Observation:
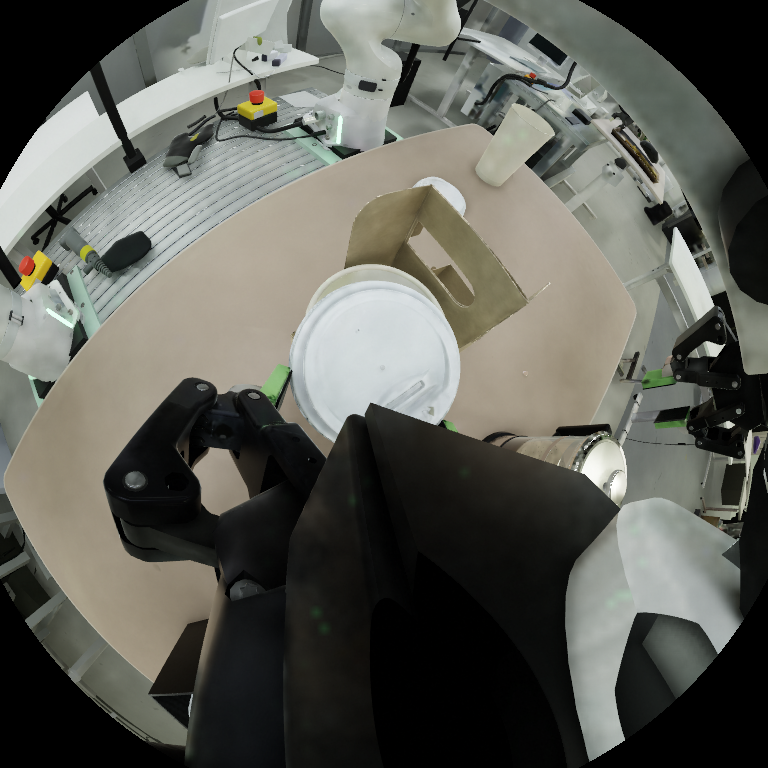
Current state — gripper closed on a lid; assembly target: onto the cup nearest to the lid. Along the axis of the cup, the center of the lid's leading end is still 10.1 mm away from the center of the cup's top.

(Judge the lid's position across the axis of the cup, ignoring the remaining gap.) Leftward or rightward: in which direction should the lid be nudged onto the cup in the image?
Rightward
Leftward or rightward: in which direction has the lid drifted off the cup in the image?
Leftward
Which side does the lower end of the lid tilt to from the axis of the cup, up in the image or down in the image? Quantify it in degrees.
Up, 12 degrees
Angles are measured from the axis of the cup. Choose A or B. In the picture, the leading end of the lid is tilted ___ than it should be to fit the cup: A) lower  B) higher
B
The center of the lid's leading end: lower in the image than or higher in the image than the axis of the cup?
Lower
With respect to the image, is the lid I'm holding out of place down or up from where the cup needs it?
down
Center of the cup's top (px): [381, 329]
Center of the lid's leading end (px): [377, 367]
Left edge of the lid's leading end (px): [288, 363]
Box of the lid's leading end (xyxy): [288, 280, 457, 451]
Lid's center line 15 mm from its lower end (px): [384, 367]
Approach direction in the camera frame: [-0.24, 0.15, 0.96]
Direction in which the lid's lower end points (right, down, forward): [-0.23, -0.06, 0.97]
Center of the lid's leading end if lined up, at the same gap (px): [385, 323]
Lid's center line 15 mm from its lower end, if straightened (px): [384, 360]
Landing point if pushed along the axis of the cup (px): [373, 370]
